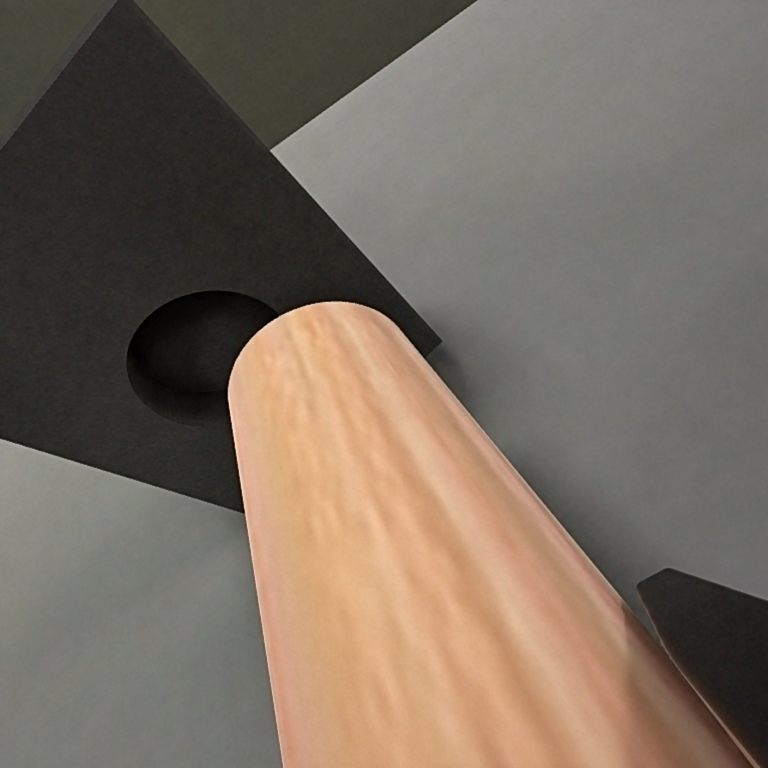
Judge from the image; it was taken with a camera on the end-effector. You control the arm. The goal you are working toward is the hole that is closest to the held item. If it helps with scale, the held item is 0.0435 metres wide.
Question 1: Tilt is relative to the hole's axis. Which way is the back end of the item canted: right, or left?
It's canted left.
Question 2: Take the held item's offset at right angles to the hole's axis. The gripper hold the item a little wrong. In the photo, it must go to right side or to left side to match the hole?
Left side
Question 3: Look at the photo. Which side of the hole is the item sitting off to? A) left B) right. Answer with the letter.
B
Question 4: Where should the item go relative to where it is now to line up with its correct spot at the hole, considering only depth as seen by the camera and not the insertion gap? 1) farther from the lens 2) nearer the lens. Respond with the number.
1
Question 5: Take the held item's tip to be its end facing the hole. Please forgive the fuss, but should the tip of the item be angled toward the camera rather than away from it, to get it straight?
Yes
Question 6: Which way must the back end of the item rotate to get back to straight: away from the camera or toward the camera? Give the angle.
Away from the camera, 2°
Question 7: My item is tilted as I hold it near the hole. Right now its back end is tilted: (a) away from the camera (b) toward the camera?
b
